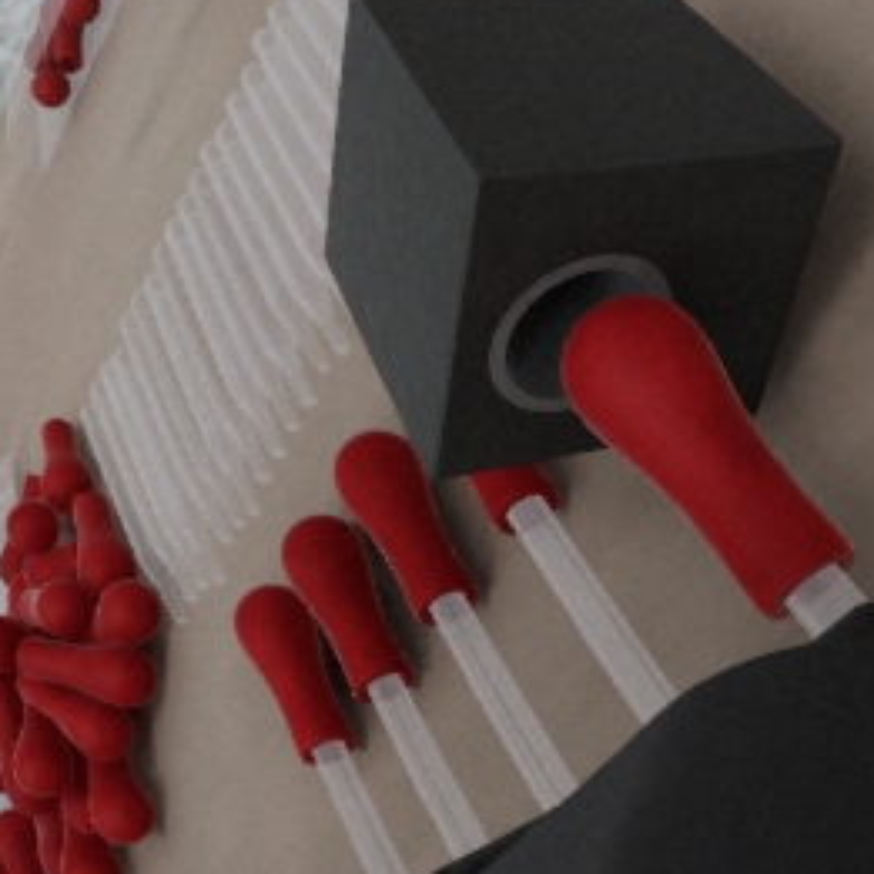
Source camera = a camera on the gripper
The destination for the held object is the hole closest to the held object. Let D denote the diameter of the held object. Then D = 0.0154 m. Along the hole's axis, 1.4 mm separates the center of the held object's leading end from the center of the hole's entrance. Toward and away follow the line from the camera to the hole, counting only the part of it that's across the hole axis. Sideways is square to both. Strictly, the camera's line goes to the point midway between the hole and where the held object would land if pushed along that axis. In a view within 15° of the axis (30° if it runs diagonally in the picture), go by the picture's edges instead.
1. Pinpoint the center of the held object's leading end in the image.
(597, 317)

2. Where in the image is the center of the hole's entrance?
(583, 336)

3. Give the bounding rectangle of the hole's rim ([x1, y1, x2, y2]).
[505, 268, 657, 399]

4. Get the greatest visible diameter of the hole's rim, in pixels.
167

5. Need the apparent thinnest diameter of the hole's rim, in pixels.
111

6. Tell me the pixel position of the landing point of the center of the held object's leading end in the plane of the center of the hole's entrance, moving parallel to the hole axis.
(591, 309)

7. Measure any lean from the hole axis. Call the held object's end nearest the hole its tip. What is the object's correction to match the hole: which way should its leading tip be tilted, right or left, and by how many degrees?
Right, 2 degrees

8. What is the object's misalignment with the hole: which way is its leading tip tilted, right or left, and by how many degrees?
Left, 2 degrees

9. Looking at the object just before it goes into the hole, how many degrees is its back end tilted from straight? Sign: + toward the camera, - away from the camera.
-11°

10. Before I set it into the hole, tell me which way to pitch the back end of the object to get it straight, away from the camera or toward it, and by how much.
Toward the camera by 11°

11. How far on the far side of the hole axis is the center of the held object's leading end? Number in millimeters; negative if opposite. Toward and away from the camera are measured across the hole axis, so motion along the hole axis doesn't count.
-2.9

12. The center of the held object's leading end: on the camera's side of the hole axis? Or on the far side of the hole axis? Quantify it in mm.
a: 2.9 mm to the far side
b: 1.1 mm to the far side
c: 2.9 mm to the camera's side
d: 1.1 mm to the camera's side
c
